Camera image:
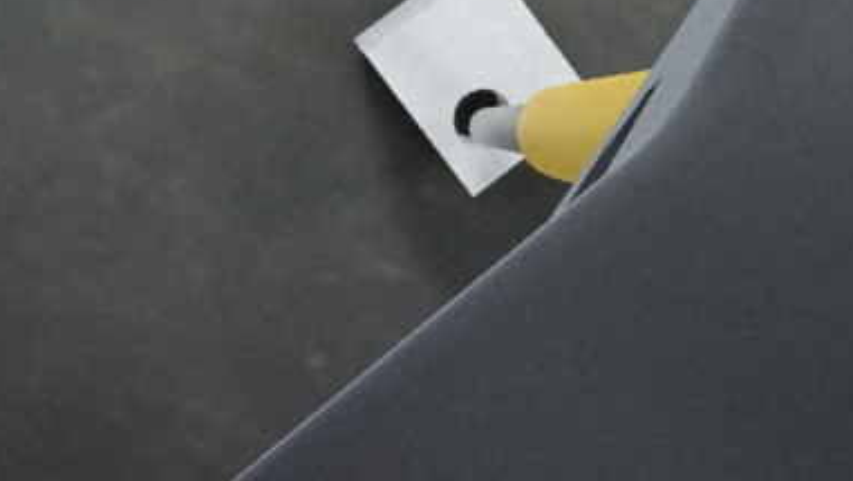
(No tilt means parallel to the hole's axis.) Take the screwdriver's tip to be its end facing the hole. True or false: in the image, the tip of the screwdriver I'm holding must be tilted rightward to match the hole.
False
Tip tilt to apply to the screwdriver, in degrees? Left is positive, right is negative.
+3°
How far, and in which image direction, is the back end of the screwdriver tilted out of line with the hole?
3° to the left
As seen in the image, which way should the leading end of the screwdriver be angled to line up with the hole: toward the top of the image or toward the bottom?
top
